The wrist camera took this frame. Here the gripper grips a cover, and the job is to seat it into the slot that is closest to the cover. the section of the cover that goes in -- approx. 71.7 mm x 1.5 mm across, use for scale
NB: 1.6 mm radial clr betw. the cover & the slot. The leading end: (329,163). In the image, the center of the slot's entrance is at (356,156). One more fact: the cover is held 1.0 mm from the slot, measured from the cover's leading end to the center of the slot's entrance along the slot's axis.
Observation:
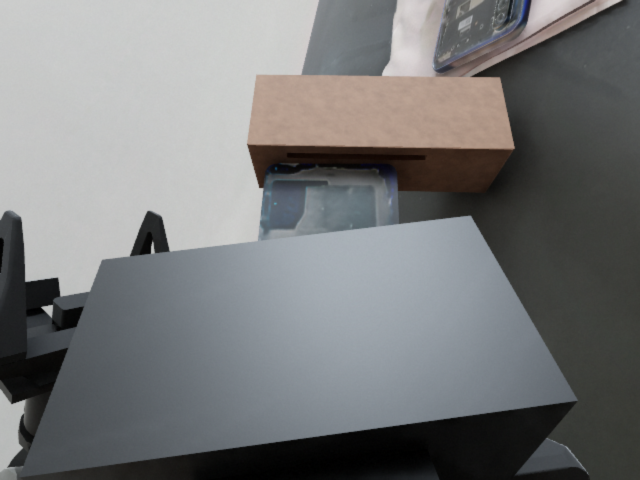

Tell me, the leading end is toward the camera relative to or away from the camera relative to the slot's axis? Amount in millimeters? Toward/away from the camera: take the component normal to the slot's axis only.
Away, 4.7 mm
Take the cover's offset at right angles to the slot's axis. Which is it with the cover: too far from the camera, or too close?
Too far from the camera, 4.7 mm.
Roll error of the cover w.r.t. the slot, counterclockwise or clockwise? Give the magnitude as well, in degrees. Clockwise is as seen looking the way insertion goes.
Counterclockwise, 1.4°
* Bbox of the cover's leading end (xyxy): [270, 162, 389, 164]
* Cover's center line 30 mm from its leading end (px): (329,211)
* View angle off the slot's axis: 53.5°
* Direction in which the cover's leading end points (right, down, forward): [0.02, -0.91, 0.42]
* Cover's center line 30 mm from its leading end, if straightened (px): (328,211)
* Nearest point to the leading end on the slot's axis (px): (356,158)
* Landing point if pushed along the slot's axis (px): (330,161)
